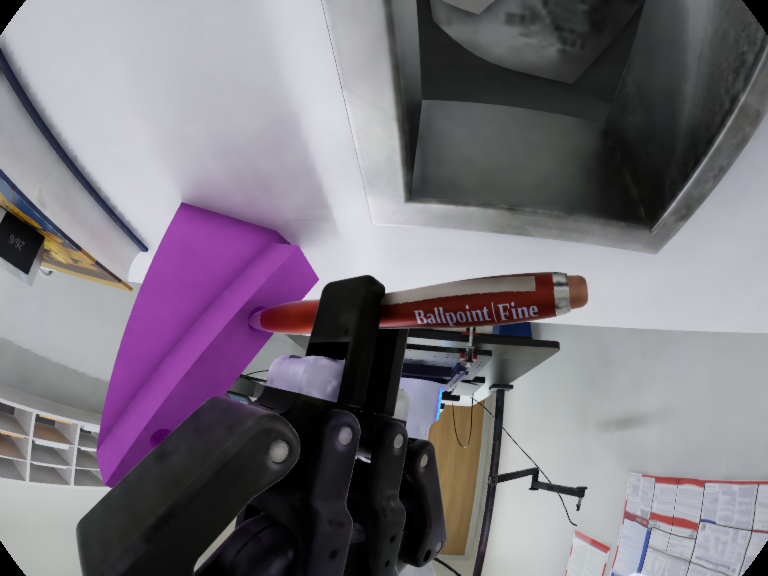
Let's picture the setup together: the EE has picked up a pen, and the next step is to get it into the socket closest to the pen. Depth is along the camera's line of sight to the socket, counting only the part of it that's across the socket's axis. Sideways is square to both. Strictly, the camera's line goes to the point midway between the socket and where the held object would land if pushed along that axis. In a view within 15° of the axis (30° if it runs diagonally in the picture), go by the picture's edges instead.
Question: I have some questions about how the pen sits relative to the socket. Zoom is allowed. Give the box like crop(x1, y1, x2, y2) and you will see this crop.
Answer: crop(220, 280, 340, 400)
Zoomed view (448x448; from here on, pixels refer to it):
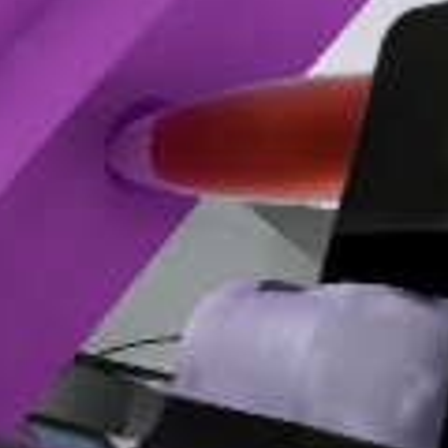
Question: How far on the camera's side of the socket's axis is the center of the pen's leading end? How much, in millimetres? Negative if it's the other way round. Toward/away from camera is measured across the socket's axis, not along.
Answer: 5.7
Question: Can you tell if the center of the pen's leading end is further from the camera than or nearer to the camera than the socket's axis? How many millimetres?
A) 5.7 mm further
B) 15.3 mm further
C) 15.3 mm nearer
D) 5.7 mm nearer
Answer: D
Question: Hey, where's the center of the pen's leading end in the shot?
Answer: (116, 153)
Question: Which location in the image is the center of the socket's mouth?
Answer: (149, 149)
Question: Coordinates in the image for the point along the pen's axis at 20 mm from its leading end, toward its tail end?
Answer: (206, 148)
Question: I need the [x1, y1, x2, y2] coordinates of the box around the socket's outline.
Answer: [103, 96, 193, 200]
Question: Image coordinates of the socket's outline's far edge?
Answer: (188, 167)
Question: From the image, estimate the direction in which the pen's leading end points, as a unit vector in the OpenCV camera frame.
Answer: [-0.82, 0.11, 0.56]
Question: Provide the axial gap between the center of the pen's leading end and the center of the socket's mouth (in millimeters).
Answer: 1.7
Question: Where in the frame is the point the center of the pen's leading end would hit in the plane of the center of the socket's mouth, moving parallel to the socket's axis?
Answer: (109, 150)
